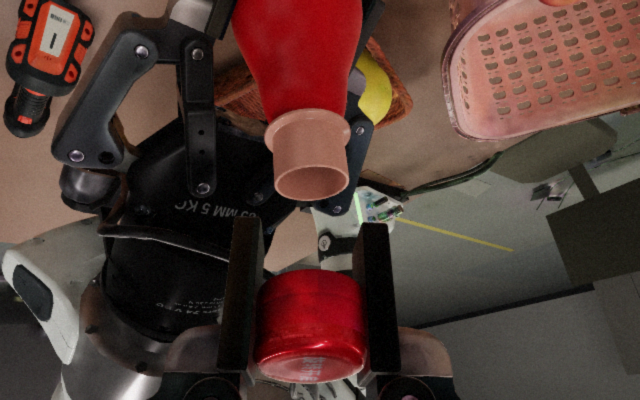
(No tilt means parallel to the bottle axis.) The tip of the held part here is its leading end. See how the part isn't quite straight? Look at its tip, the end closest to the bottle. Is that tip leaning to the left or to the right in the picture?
Right
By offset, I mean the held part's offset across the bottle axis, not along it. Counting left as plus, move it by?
-2.8 mm
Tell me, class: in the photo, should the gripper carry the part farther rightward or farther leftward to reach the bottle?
It should carry it farther rightward.
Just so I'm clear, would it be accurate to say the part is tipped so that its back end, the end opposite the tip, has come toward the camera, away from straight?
Yes
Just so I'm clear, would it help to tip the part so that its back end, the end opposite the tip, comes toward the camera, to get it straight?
No
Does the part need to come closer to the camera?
No.
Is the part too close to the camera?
Yes.
